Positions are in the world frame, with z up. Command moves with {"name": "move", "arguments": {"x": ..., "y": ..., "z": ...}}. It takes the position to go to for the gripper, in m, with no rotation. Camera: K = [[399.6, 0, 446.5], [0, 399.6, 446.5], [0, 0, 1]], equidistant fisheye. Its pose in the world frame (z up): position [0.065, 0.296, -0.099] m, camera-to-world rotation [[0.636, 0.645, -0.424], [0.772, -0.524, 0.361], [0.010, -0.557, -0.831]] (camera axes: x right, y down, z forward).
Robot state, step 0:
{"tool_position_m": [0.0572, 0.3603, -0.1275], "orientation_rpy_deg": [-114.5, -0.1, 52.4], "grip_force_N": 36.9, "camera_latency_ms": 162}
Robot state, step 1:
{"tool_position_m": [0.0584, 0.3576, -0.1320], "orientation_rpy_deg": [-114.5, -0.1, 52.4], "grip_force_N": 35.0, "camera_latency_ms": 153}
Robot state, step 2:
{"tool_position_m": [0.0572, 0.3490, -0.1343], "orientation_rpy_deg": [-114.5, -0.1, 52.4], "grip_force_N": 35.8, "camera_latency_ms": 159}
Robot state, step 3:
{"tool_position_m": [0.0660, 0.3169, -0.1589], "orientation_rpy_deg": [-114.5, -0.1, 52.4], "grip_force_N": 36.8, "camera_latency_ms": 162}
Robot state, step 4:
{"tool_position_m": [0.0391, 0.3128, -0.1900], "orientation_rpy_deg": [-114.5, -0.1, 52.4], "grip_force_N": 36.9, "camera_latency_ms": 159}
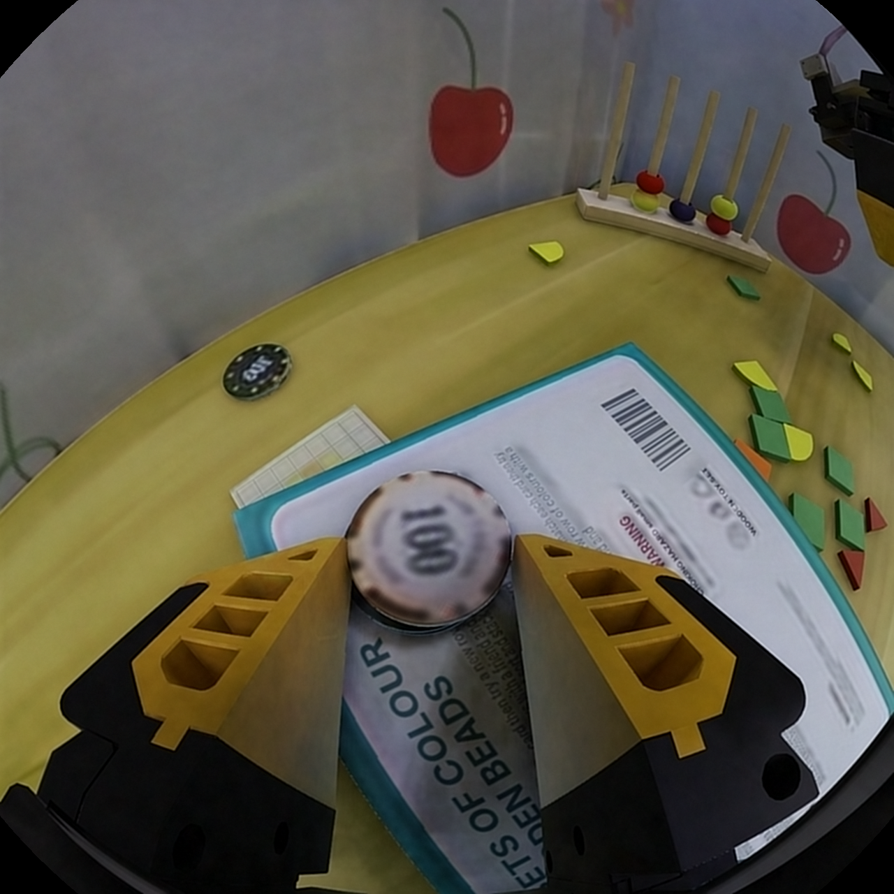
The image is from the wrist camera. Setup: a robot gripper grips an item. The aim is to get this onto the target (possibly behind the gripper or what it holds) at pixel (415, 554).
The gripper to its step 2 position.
{"name": "move", "arguments": {"x": 0.0572, "y": 0.3490, "z": -0.1343}}
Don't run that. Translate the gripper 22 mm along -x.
{"name": "move", "arguments": {"x": 0.0171, "y": 0.3128, "z": -0.1900}}
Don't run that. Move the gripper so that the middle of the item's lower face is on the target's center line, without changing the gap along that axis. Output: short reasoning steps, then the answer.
Now at [0.0391, 0.3128, -0.1900]
Move by [-0.0019, -0.0029, 0.0000]
x: 0.0391 - 0.0019 = 0.0372
y: 0.3128 - 0.0029 = 0.3099
z: -0.1900 + 0.0000 = -0.1900
Answer: {"name": "move", "arguments": {"x": 0.0372, "y": 0.3099, "z": -0.1900}}
